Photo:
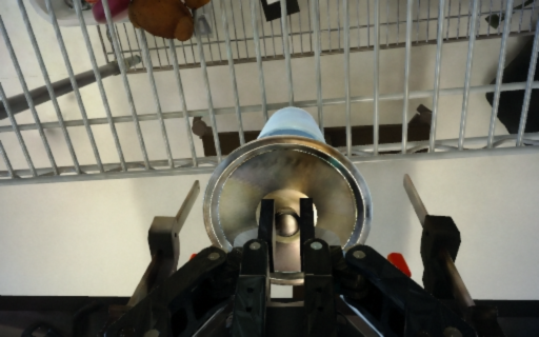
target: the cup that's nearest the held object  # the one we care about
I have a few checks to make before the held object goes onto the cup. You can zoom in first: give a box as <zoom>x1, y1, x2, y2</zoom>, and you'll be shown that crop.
<zoom>150, 87, 400, 337</zoom>
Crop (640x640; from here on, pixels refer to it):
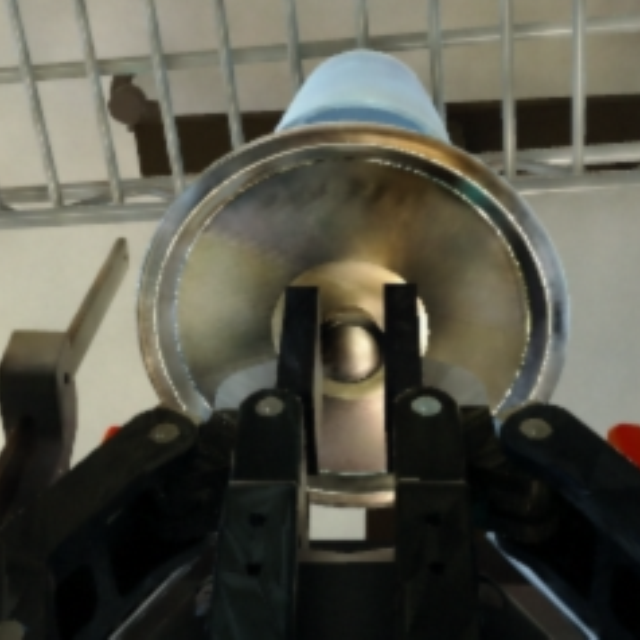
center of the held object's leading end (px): [349, 323]
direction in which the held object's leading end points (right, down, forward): [0.06, -0.35, 0.93]
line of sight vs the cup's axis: 25 degrees
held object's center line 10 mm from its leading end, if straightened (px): [348, 347]
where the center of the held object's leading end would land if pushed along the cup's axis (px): [351, 307]
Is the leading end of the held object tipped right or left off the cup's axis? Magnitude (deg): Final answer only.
1 degree left
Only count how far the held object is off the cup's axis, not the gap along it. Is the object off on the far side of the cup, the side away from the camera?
Yes
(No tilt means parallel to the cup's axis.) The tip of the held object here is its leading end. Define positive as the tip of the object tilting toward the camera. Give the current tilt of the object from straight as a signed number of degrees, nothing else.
-4
